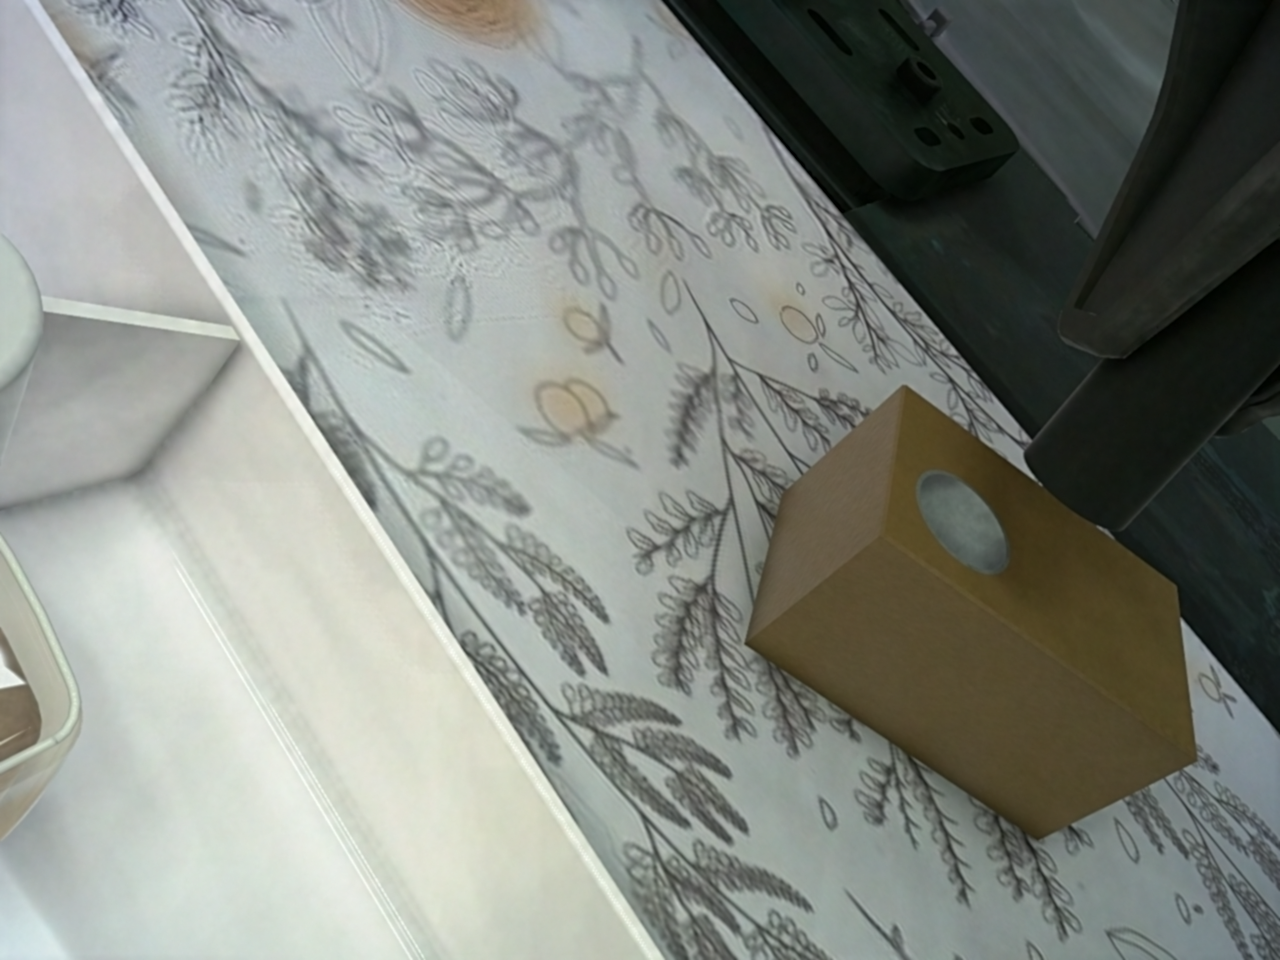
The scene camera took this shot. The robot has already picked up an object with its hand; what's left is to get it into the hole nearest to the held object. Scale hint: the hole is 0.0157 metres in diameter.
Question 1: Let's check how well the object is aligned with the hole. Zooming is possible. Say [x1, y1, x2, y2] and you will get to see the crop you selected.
[730, 310, 1280, 860]
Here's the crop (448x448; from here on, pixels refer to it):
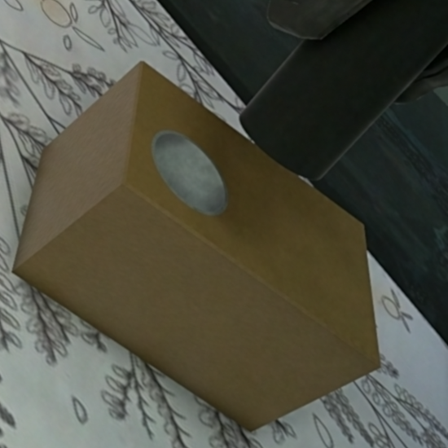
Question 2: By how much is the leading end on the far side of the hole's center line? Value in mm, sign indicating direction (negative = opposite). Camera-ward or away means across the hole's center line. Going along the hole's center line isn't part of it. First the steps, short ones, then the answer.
Leading end at (279, 146), hole at (190, 171)
Gap along the axis ≈ 18.7 mm
Pushed straight in, it lands at (191, 209)
Its miss has a component of 22.7 px to the near side
Scale that way ≈ 3.09 px/mm
Offset = 22.7 / 3.09 = 7.3 mm
Final answer: -7.3
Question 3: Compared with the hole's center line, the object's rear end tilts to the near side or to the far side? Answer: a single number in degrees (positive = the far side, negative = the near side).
9
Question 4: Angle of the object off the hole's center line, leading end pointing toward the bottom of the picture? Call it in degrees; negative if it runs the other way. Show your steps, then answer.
Leading end at (279, 146)
20 mm back along its center line: (372, 42)
If it were straight, that would be at (389, 66)
The difference has a component of 29.2 px toward the top of the picture
At about 7.34 px/mm, that's 29.2 / 7.34 = 4.0 mm
Its rear end leans asin(4.0 / 20) = 12° that way, so its leading end points toward the bottom of the picture
Final answer: 12
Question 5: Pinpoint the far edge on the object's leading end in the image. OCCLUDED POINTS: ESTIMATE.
(291, 138)
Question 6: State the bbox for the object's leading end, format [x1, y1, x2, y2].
[238, 113, 320, 181]
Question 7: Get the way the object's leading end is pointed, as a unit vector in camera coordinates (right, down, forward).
[-0.49, 0.74, 0.47]
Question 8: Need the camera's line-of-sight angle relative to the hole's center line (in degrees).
60°
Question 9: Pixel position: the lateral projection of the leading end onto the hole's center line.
(274, 108)
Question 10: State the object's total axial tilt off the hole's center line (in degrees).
14°
